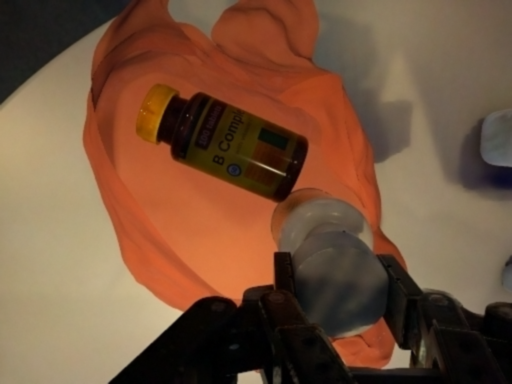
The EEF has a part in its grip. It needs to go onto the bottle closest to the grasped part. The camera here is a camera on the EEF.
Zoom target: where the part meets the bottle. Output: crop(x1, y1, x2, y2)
crop(200, 170, 380, 350)
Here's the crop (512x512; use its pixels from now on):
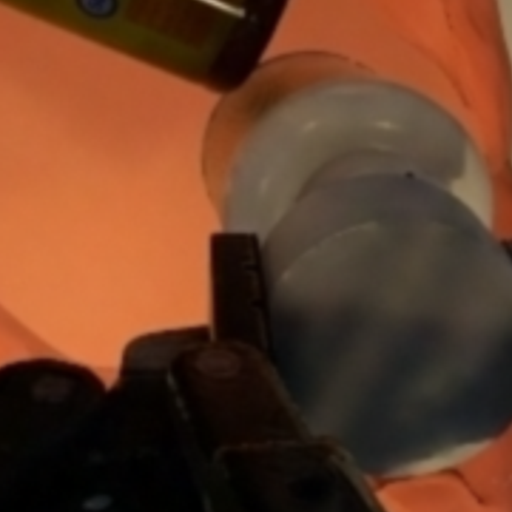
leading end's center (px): (376, 290)
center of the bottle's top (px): (387, 247)
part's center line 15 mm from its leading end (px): (393, 339)
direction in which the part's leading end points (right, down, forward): [0.03, -0.26, 0.97]
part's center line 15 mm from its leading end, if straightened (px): (401, 323)
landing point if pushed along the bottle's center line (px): (333, 233)
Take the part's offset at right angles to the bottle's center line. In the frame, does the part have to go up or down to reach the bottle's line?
It has to go down in the frame.
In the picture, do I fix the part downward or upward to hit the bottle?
Fix it downward in the picture.
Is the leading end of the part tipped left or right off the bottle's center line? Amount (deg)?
right, 3.9°
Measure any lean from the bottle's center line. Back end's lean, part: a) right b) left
b
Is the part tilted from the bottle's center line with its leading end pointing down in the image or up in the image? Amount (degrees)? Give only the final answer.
up, 9.1°
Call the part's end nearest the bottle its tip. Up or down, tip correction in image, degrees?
Down 9.1°
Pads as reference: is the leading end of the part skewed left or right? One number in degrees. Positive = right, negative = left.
0.5
